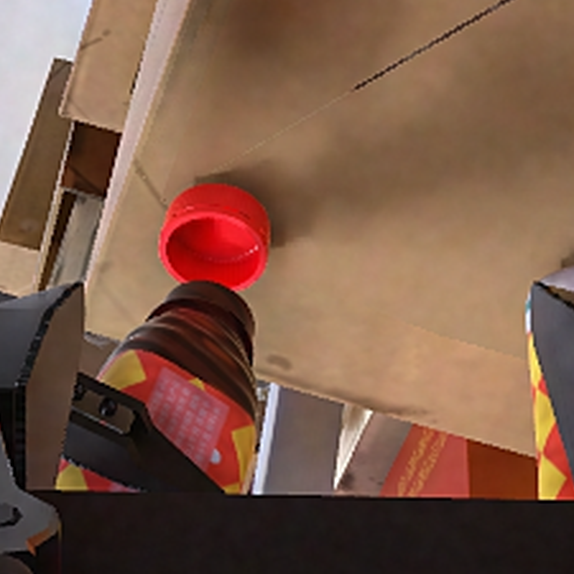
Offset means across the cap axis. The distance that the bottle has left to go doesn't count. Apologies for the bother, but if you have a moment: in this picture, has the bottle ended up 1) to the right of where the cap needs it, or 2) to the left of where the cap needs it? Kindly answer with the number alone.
1
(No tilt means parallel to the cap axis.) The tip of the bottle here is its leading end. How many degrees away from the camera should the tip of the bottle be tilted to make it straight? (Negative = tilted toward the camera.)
-9°
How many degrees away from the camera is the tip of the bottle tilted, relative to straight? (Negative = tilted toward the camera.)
9°
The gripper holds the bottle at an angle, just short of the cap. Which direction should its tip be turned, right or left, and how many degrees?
Left, 8 degrees
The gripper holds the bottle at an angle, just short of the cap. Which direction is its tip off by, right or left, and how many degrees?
Right, 8 degrees
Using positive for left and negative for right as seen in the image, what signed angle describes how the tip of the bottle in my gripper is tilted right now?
-8°
